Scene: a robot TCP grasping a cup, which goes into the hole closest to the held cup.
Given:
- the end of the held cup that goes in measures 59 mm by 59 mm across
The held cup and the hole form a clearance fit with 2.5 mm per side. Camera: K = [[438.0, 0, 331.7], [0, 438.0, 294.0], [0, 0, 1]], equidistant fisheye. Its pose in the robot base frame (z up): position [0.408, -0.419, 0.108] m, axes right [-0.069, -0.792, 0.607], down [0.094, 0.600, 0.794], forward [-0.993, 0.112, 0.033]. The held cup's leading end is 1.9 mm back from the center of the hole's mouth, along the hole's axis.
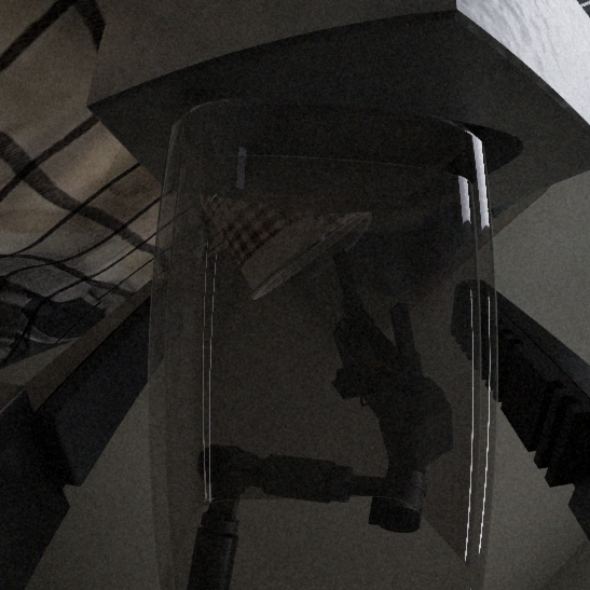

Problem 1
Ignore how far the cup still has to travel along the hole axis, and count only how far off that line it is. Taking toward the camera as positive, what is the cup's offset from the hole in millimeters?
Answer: 7.7 mm
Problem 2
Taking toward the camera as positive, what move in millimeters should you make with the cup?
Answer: -7.7 mm
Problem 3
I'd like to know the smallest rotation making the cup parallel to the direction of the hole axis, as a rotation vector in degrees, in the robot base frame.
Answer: [-1, -3, 2]
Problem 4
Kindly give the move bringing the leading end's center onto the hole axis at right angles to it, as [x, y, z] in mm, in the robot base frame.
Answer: [-8.1, -5.5, 5.5]
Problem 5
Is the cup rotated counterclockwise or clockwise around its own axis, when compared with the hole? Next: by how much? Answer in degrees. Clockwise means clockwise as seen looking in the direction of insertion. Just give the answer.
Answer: 1° clockwise
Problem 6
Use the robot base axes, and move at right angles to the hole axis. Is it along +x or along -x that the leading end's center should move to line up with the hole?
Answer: -x
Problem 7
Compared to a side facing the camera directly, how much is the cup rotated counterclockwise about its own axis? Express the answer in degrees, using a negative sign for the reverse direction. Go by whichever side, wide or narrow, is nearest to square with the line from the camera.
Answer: -7
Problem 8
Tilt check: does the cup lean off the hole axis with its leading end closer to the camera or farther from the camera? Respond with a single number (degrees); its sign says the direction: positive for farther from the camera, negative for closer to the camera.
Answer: +4
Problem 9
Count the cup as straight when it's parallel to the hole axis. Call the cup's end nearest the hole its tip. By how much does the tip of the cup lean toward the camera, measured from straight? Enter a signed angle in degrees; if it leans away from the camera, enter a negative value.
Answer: -4°
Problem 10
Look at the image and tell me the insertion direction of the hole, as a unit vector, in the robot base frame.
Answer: [-0.11, -0.62, -0.78]
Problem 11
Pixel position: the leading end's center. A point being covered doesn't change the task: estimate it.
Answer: (319, 163)
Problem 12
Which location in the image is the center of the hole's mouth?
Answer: (355, 166)
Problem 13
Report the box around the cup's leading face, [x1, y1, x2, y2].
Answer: [163, 93, 501, 205]
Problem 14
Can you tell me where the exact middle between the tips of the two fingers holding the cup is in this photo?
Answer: (318, 306)
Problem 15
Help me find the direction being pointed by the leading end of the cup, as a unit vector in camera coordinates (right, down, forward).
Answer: [0.01, -1.00, 0.08]
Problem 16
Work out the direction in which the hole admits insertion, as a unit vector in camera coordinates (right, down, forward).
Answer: [0.03, -1.00, 0.01]
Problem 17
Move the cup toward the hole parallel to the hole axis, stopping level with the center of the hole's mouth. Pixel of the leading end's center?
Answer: (319, 155)
